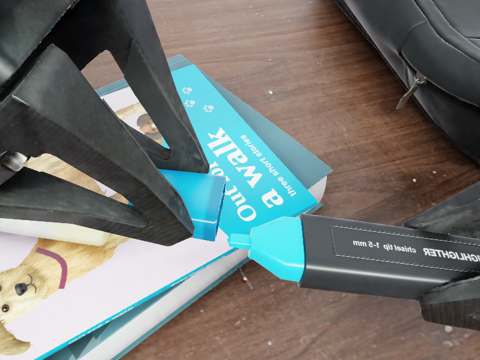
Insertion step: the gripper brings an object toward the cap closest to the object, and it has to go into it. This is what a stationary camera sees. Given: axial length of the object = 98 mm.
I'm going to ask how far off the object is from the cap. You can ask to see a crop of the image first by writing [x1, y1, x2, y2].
[90, 130, 320, 360]
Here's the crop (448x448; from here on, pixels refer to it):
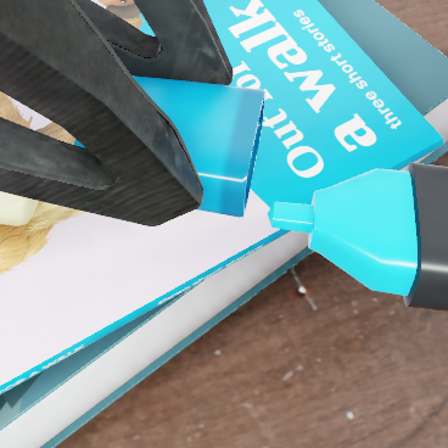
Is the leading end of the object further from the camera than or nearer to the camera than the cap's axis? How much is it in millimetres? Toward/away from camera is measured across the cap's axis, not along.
Can't tell exactly from this view: somewhere between 20 mm nearer and 5 mm nearer. I'd look again from closer, or from another side.
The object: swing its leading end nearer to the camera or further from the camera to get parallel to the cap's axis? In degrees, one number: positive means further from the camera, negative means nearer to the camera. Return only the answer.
5
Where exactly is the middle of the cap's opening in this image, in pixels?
(254, 151)
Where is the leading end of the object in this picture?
(267, 213)
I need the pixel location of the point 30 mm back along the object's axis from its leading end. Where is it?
(433, 234)
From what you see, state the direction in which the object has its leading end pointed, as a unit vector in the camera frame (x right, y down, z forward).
[-0.99, -0.13, -0.07]
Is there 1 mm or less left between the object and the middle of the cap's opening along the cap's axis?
no
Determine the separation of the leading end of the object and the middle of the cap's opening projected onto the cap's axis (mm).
5 mm
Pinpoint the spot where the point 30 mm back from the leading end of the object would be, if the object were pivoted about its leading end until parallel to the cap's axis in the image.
(436, 238)
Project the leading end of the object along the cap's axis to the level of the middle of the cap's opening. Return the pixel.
(241, 209)
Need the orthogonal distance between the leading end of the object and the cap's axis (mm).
17 mm
